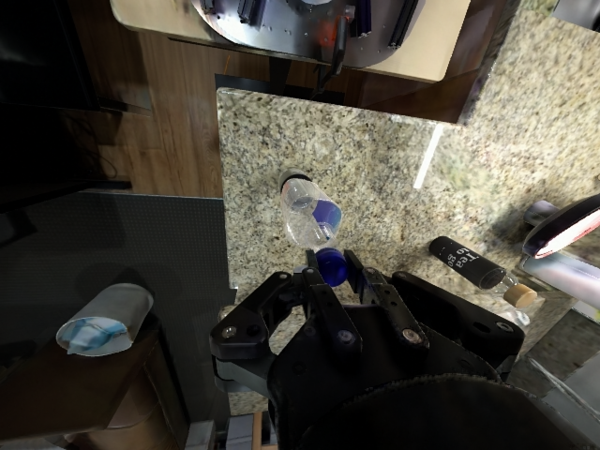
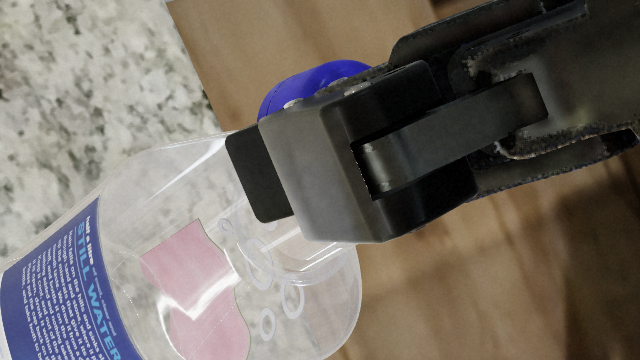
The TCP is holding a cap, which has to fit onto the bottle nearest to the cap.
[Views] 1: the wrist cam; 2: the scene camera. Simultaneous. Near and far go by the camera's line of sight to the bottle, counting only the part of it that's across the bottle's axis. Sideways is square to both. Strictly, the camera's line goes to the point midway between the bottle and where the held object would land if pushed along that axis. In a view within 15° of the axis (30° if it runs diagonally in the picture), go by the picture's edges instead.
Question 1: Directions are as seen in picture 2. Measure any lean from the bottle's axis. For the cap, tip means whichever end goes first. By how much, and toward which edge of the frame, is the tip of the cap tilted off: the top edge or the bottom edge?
8° toward the top edge

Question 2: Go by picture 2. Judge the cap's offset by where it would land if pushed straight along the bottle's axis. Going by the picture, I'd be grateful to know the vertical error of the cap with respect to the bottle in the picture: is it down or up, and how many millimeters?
Up, 12.9 mm

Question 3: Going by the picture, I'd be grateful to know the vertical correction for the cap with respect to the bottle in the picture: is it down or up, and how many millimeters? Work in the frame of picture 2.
Down, 12.9 mm

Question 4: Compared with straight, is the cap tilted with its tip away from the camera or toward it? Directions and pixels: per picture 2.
It's tilted with its tip toward the camera.

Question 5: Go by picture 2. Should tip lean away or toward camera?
away
